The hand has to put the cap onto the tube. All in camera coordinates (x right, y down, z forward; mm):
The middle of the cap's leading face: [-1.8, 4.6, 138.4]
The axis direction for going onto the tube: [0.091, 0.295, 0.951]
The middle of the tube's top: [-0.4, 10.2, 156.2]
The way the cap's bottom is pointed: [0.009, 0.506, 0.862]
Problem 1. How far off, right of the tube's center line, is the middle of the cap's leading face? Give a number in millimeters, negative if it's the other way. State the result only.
0
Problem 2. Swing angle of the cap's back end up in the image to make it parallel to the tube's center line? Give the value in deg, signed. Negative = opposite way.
-13
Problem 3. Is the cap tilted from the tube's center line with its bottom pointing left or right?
left
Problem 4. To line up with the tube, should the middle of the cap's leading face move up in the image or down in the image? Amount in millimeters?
0 mm
